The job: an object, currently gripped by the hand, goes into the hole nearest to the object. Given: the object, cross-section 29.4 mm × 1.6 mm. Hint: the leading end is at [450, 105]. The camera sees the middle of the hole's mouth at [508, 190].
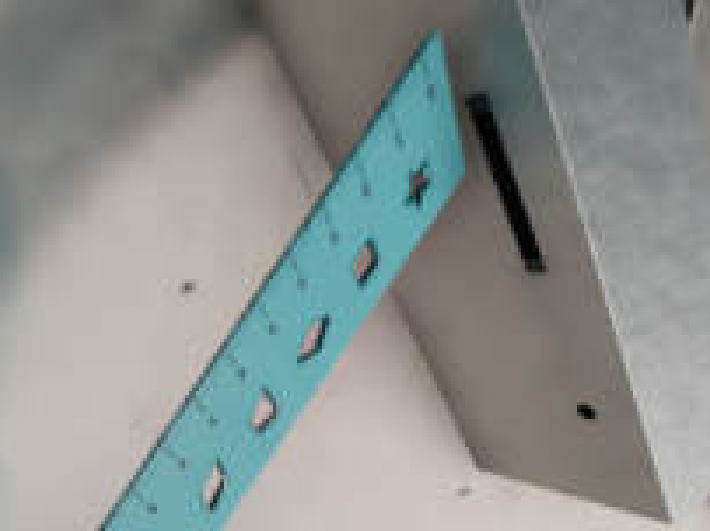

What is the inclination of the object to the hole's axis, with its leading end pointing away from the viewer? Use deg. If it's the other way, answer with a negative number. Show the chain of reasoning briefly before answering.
If it were straight, the object would be seen about 55° from end-on
It's seen about 51° from end-on
Its back end leans 55 - 51 = 4° toward the viewer, so its leading end points away from the viewer
Final answer: +4
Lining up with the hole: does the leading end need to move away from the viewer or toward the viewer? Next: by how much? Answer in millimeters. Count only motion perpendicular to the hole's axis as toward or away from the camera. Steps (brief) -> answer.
Leading end at [450, 105], hole at [508, 190]
Gap along the axis ≈ 3.4 mm
Pushed straight in, it lands at [464, 91]
Its miss has a component of 27.7 px toward the viewer
Scale that way ≈ 4.01 px/mm
Offset = 27.7 / 4.01 = 6.9 mm
Final answer: 6.9 mm away
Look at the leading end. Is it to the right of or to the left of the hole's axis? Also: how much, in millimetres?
19.7 mm left
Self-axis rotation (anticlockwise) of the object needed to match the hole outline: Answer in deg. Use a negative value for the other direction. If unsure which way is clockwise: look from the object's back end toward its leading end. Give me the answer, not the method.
+19
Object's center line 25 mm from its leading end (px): [372, 220]
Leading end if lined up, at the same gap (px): [495, 203]
